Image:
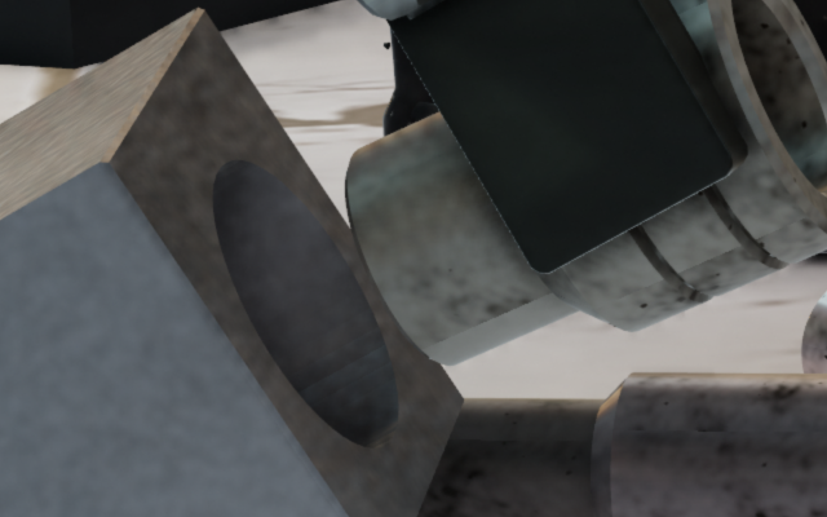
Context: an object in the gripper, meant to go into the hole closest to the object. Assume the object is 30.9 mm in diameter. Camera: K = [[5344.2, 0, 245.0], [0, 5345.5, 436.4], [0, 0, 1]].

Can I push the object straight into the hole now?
No. Swing the object's tail end 4.8° toward the top of the picture, pivoting on its leading end. Move the object 1 mm toward the top of the picture and 3 mm away from the viewer. Then push it straight in.
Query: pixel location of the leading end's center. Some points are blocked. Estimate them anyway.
(402, 258)
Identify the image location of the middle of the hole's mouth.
(307, 303)
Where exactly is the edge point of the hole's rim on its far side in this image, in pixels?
(354, 276)
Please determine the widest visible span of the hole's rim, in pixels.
323
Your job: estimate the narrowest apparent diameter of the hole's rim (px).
112
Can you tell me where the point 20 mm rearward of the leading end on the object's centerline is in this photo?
(582, 178)
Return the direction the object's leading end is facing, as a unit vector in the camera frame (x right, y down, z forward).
[-0.85, 0.37, 0.38]
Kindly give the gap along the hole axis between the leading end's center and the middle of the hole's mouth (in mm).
12
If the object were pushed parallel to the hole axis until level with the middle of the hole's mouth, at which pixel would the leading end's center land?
(302, 314)
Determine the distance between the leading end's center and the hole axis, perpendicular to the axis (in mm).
3
